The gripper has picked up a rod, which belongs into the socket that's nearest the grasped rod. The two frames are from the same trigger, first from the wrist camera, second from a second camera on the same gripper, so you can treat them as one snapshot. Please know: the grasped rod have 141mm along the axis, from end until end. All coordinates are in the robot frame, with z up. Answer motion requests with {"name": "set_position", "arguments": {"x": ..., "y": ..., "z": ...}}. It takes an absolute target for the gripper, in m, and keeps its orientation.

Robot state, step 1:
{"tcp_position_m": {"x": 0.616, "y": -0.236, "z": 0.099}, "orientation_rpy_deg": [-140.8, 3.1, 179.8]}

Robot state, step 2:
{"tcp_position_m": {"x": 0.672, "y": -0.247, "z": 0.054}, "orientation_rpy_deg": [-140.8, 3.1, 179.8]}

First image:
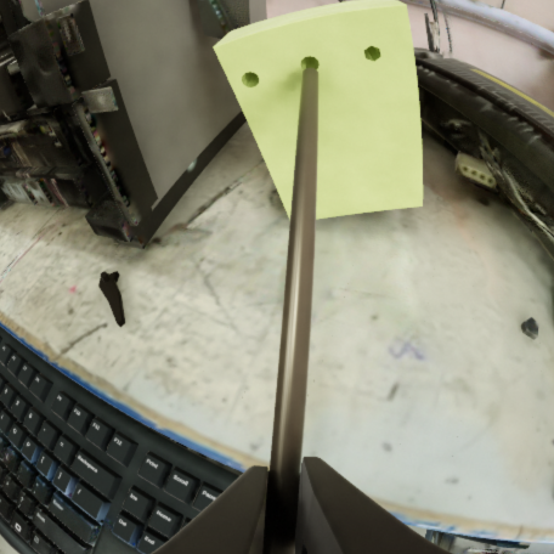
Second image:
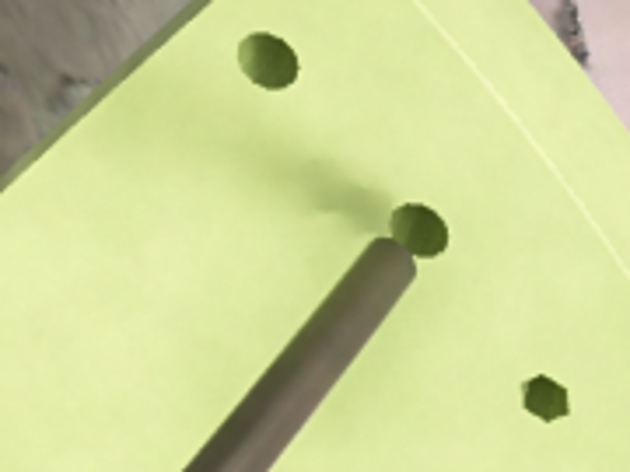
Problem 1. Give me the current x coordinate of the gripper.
0.672
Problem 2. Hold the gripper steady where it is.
{"name": "set_position", "arguments": {"x": 0.672, "y": -0.247, "z": 0.054}}
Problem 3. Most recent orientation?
[-140.8, 3.1, 179.8]
